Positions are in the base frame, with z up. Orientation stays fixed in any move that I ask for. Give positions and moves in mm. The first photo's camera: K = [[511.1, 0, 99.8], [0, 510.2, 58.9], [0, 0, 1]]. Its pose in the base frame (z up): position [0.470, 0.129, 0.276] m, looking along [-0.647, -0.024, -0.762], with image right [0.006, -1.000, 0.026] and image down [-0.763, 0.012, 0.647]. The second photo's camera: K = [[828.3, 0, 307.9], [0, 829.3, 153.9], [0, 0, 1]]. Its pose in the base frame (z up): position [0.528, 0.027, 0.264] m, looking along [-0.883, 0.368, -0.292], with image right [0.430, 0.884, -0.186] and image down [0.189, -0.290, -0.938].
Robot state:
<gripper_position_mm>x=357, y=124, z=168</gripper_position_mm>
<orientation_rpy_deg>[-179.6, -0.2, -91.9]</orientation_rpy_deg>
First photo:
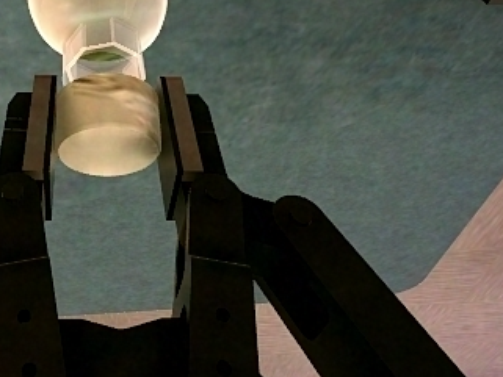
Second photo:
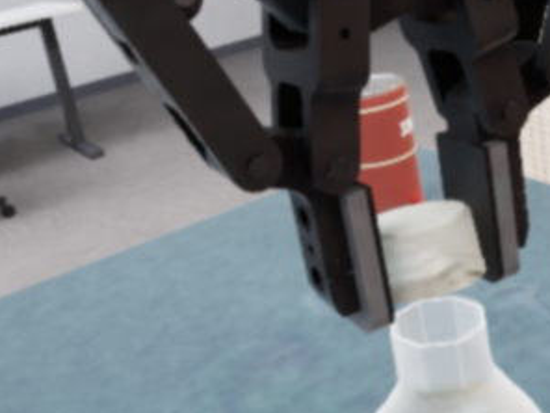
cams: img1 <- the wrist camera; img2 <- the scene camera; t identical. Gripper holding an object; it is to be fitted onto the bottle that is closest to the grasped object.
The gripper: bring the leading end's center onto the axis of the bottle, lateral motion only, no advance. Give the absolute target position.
x=360, y=124, z=168
